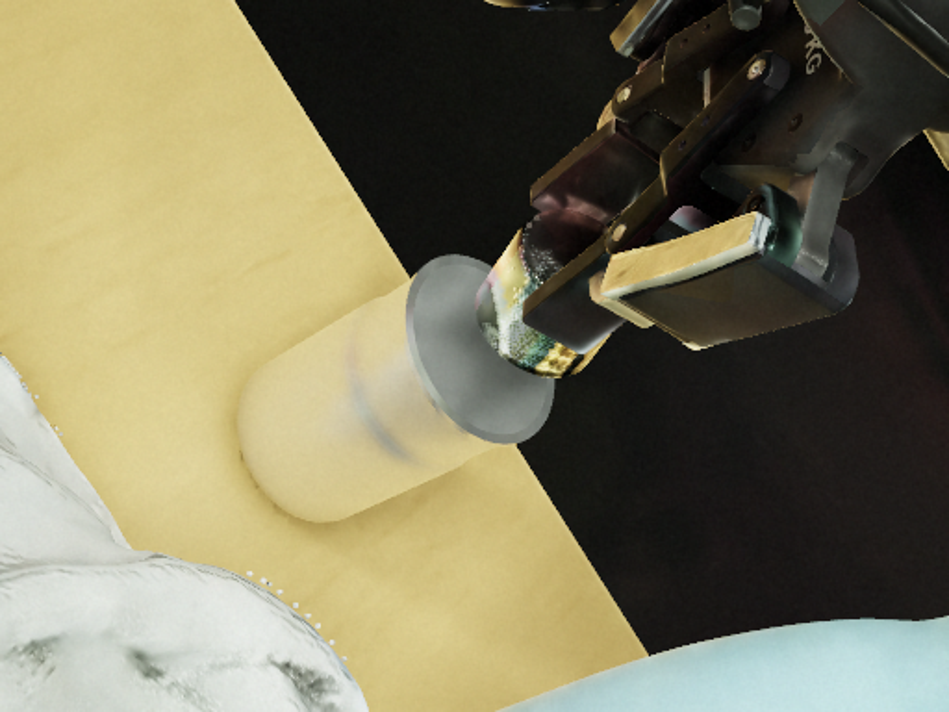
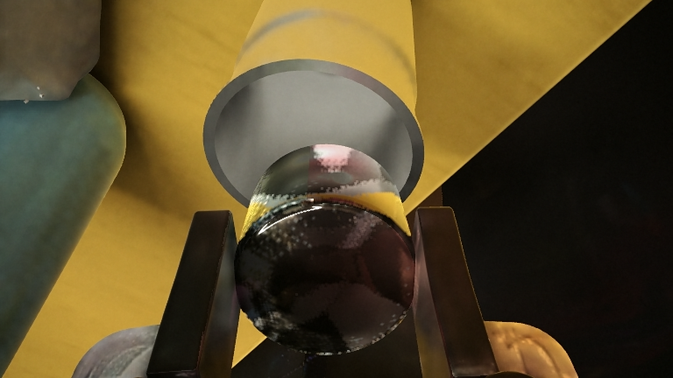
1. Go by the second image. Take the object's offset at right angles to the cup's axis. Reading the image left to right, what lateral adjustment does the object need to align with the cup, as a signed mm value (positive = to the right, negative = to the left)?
-5.7 mm

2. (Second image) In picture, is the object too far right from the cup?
Yes

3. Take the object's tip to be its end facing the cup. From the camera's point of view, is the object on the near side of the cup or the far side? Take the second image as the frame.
The far side.

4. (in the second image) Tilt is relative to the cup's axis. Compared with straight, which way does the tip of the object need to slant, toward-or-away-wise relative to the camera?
Toward the camera

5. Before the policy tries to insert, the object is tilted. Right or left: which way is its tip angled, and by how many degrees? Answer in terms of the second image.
Left, 3 degrees
